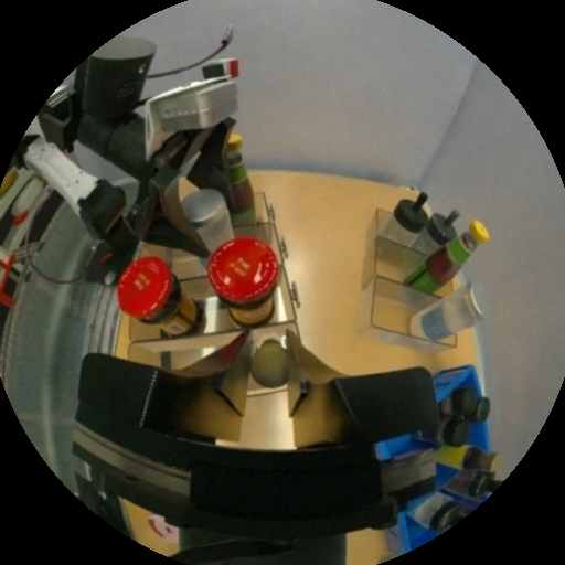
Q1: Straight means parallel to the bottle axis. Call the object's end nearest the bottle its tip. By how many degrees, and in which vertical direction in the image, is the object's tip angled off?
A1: 14.2° up
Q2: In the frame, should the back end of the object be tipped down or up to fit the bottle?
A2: up
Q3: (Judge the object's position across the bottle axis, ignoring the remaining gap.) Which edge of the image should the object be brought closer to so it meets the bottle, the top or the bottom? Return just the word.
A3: top
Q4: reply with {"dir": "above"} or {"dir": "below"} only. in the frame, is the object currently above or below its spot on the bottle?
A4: {"dir": "below"}
